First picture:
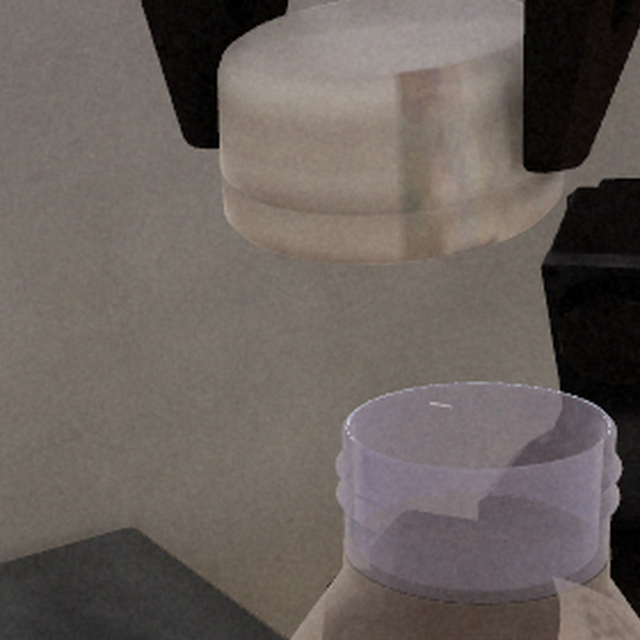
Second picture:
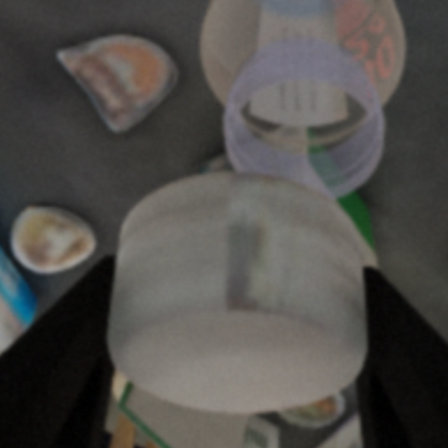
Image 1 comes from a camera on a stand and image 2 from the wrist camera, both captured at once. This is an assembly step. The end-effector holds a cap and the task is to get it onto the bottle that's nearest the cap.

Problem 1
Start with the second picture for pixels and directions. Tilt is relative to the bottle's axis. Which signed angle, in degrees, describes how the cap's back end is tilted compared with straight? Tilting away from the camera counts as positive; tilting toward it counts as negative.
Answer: +12°
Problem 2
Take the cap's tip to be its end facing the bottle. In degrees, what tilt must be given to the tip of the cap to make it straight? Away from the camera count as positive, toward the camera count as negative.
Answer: +12°
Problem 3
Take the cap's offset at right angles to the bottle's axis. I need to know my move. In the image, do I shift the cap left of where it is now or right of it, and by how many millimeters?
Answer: Right of it, 12 mm
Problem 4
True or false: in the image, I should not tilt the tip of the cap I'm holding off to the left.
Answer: True
